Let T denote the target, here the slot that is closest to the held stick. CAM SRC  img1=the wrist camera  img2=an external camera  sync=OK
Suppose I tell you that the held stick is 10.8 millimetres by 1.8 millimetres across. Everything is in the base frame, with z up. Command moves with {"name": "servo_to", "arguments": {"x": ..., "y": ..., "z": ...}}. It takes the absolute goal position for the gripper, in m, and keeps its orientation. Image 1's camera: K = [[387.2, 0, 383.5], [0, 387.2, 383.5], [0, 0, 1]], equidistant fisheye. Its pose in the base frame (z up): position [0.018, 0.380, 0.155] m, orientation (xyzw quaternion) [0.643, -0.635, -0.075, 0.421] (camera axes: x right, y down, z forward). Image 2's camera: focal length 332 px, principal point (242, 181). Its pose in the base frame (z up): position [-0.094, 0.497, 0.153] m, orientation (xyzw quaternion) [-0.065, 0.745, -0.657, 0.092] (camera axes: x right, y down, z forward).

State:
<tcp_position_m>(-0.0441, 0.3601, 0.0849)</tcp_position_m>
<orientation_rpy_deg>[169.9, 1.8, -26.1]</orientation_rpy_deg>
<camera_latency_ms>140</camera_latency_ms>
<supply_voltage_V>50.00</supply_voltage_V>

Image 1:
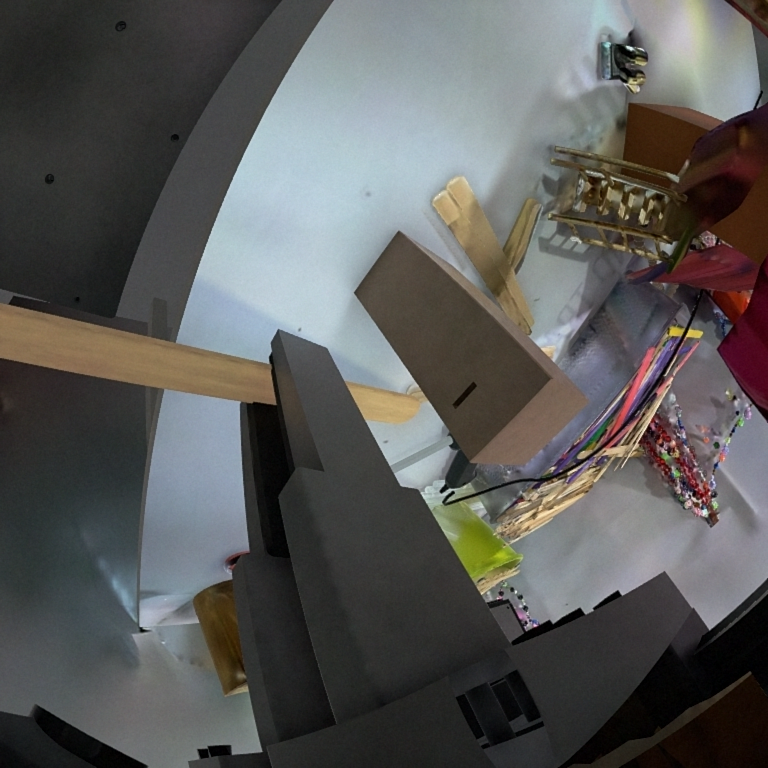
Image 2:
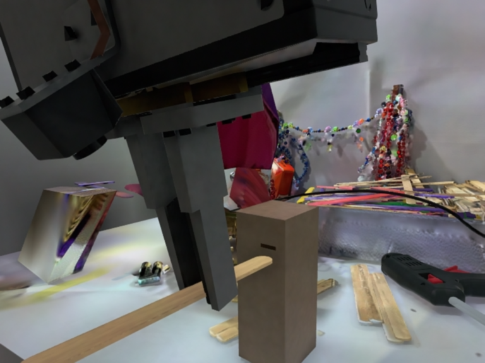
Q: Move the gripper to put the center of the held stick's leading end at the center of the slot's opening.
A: {"name": "servo_to", "arguments": {"x": -0.0412, "y": 0.3411, "z": 0.0851}}
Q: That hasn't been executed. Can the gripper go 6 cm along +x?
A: {"name": "servo_to", "arguments": {"x": 0.0159, "y": 0.3601, "z": 0.0849}}
